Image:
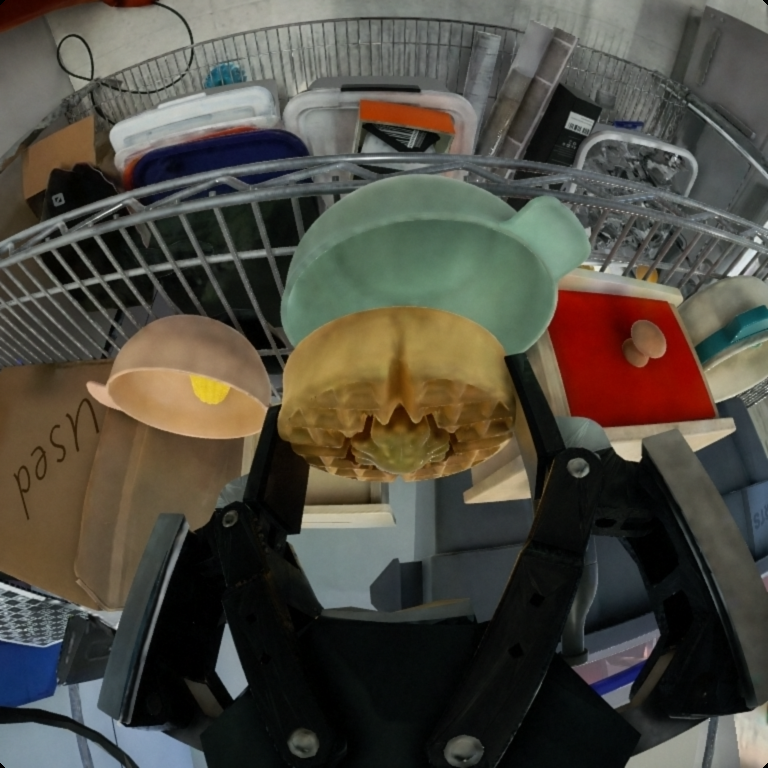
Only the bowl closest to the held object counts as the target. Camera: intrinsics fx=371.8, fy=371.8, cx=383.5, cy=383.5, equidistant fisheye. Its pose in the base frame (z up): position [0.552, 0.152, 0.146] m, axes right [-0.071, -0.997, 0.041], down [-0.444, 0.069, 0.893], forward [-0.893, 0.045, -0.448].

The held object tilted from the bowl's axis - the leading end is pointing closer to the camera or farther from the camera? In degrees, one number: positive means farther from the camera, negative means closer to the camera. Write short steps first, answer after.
If it were straight, the held object would be seen about 63° from end-on
It's seen about 54° from end-on
Its back end leans 63 - 54 = 9° closer to the camera, so its leading end points farther from the camera
Final answer: 9

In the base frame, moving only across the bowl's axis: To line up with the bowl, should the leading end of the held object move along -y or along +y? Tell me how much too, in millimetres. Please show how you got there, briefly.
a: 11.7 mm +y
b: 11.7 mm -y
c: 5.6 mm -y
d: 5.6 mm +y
Move right ≈ 10.9 mm, along [0.04, -1.00, 0.00]
Move farther from the camera ≈ 21.1 mm, along [-1.00, -0.04, 0.00]
y: 10.9 × -1.0 + 21.1 × -0.04 = -11.7 mm
Final answer: b

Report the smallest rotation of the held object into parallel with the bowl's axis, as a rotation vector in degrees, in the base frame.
[0, -9, 0]

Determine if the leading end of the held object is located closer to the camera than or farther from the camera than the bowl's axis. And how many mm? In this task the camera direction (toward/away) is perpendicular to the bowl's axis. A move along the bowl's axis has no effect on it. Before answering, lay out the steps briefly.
Leading end at (396, 383), bowl at (421, 325)
Gap along the axis ≈ 37.0 mm
Pushed straight in, it lands at (391, 296)
Its miss has a component of 31.6 px closer to the camera
Scale that way ≈ 1.5 px/mm
Offset = 31.6 / 1.5 = 21.1 mm
Final answer: closer, 21.1 mm

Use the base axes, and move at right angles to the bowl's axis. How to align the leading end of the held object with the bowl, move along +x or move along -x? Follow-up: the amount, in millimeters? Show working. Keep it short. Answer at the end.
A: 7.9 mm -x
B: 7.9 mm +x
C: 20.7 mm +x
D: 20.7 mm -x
Move right ≈ 10.9 mm, along [0.04, -1.00, 0.00]
Move farther from the camera ≈ 21.1 mm, along [-1.00, -0.04, 0.00]
x: 10.9 × 0.04 + 21.1 × -1.0 = -20.7 mm
Final answer: D

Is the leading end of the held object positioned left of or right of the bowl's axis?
left

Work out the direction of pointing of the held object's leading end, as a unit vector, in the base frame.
[-0.16, -0.01, -0.99]
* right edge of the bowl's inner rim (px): (548, 316)
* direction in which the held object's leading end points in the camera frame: [-0.02, -0.81, 0.58]
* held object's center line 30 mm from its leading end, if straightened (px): (402, 472)
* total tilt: 9 deg
